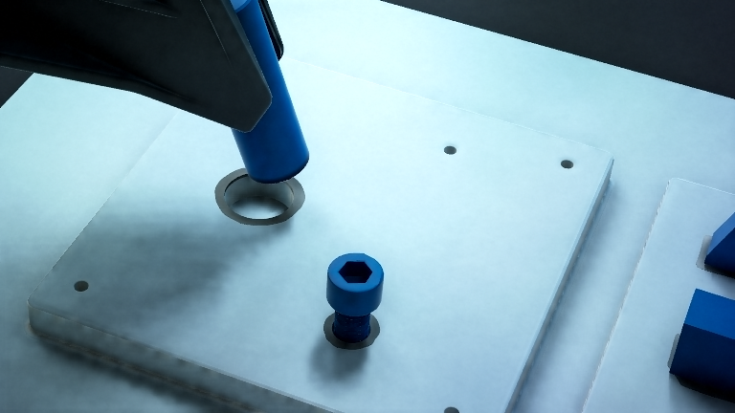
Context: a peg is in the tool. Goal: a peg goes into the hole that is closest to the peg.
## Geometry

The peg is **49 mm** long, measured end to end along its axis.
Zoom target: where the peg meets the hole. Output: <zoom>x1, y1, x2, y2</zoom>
<zoom>210, 100, 390, 280</zoom>
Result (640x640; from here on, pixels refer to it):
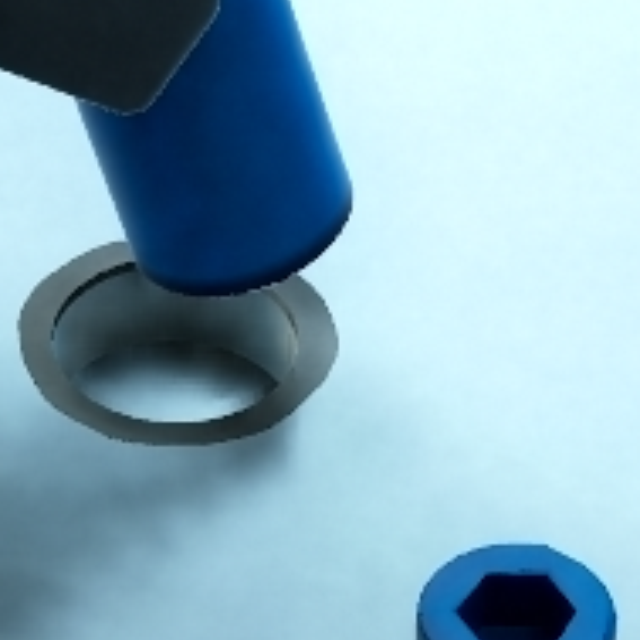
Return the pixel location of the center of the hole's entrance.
(175, 338)
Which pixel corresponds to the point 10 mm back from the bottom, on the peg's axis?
(204, 112)
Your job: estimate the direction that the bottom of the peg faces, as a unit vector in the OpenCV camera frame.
[0.23, 0.73, 0.65]
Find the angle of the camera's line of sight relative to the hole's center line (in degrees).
48
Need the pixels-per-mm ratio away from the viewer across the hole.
9.7
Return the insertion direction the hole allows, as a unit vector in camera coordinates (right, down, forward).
[-0.06, 0.74, 0.68]
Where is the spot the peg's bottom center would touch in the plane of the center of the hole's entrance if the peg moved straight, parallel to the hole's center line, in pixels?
(241, 343)
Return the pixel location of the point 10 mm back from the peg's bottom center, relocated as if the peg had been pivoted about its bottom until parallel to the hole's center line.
(247, 111)
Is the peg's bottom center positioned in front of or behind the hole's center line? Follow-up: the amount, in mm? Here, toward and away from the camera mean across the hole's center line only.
0 mm
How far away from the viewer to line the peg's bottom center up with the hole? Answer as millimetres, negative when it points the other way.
0
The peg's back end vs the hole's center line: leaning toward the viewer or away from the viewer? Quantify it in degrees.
2 degrees away
